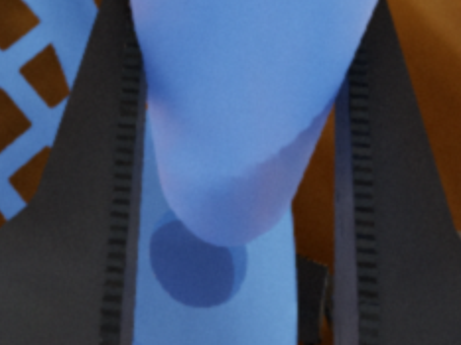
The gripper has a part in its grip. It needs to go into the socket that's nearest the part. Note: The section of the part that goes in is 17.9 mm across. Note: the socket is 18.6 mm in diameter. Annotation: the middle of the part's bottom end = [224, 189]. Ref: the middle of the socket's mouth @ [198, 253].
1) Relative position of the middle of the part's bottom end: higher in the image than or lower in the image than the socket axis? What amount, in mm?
higher, 2.2 mm

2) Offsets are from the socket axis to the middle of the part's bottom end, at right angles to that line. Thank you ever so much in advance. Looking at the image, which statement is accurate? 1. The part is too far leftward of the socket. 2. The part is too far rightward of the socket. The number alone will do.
1

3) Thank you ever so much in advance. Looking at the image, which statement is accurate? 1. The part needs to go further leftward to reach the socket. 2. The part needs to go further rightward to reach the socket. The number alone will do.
2

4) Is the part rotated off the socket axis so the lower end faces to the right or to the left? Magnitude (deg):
right, 10°

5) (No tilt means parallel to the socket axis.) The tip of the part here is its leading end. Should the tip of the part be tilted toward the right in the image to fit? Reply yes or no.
no

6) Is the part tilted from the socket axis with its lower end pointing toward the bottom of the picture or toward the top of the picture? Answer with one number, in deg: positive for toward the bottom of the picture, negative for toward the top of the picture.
-7

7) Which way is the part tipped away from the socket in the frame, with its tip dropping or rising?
rising

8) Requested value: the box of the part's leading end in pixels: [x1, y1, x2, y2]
[172, 134, 278, 247]

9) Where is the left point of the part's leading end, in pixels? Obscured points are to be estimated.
[171, 189]

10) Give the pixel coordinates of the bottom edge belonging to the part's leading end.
[229, 247]

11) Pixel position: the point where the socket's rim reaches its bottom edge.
[201, 308]

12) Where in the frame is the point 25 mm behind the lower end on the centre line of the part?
[228, 161]

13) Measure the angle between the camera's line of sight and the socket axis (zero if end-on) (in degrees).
17°

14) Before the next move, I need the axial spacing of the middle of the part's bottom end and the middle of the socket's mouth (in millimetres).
33.6 mm

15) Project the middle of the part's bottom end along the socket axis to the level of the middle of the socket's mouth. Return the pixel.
[191, 241]
